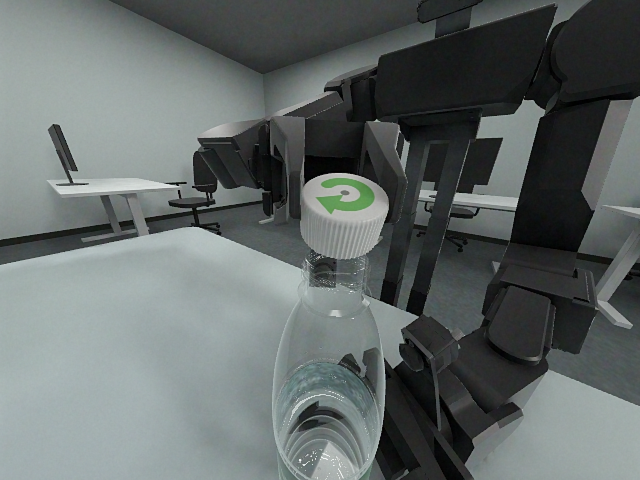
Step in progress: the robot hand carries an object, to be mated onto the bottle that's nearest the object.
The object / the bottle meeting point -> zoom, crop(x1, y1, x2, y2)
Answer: crop(270, 150, 410, 290)
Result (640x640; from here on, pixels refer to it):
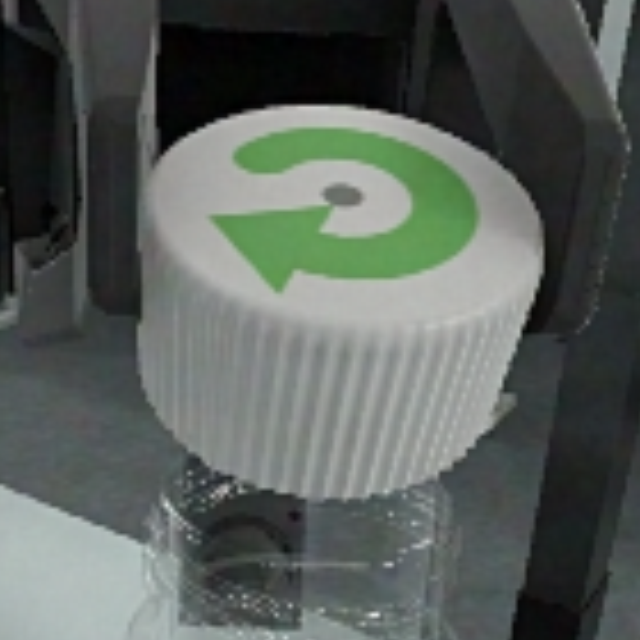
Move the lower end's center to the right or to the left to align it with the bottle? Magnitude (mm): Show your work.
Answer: Lower end at (315, 359), bottle at (303, 489)
Gap along the axis ≈ 11.4 mm
Pushed straight on, it lands at (307, 474)
Its miss has a component of 3.1 px to the right
Scale that way ≈ 10.83 px/mm
Offset = 3.1 / 10.83 = 0.3 mm
Answer: 0.3 mm left
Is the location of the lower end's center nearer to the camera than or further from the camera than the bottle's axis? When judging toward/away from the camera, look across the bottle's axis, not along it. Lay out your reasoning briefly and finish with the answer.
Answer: Lower end at (315, 359), bottle at (303, 489)
Gap along the axis ≈ 11.4 mm
Pushed straight on, it lands at (307, 474)
Its miss has a component of 15.1 px further from the camera
Scale that way ≈ 4.69 px/mm
Offset = 15.1 / 4.69 = 3.2 mm
Answer: further
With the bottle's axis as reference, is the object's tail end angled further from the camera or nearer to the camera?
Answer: nearer
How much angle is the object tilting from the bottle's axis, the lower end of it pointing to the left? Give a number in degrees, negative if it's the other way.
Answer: +4
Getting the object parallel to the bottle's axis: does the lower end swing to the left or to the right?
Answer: right
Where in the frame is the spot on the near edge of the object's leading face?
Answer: (300, 498)
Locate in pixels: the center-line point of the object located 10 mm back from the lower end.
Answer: (330, 270)
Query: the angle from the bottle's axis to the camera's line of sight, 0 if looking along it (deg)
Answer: 64
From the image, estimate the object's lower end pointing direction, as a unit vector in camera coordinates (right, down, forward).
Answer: [-0.04, 0.68, 0.73]
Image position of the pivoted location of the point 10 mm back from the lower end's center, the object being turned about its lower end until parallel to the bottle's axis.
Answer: (323, 248)
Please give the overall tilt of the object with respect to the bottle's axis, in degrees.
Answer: 25
